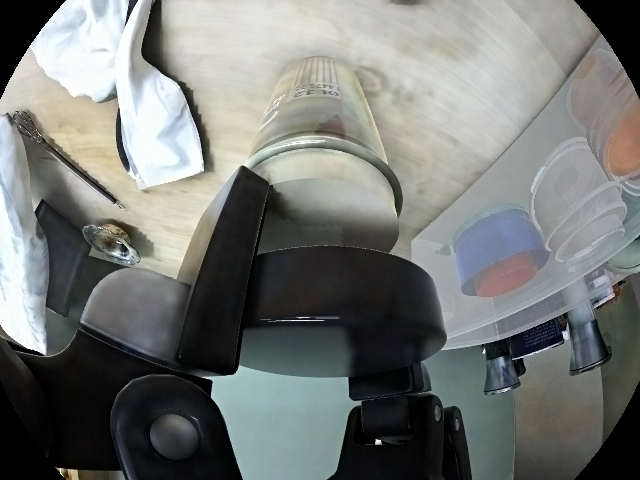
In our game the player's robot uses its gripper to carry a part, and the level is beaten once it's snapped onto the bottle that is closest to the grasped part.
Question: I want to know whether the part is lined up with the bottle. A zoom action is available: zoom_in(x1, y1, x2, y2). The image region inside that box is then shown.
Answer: zoom_in(160, 90, 470, 400)
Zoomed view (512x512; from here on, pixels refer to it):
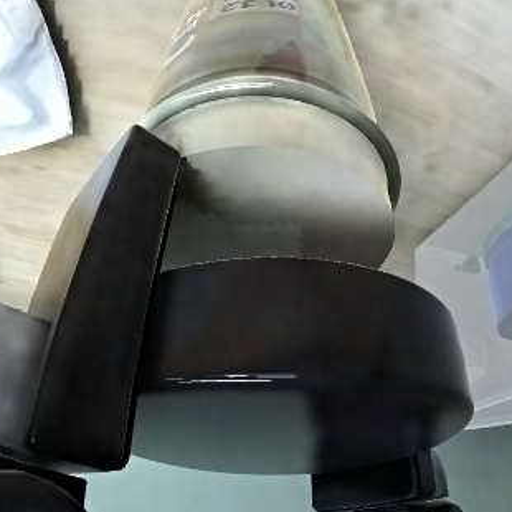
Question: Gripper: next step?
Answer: Tilt the part's tail end 7° farther from the camera, pivoting on its leading end. Shift the part 2.7 mm left. Then guide it straight on.
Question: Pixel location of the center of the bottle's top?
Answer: (255, 250)
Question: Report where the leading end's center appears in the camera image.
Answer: (272, 369)
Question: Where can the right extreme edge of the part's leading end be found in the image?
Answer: (442, 363)
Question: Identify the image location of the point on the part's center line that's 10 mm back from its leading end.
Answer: (272, 440)
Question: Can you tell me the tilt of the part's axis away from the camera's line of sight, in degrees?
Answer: 67
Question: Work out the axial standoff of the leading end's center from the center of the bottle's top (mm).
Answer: 19.8
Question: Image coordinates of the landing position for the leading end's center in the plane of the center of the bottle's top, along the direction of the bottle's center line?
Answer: (272, 248)
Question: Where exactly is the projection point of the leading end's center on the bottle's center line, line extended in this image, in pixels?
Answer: (253, 370)
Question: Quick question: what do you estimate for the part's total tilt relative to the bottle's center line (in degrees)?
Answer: 7
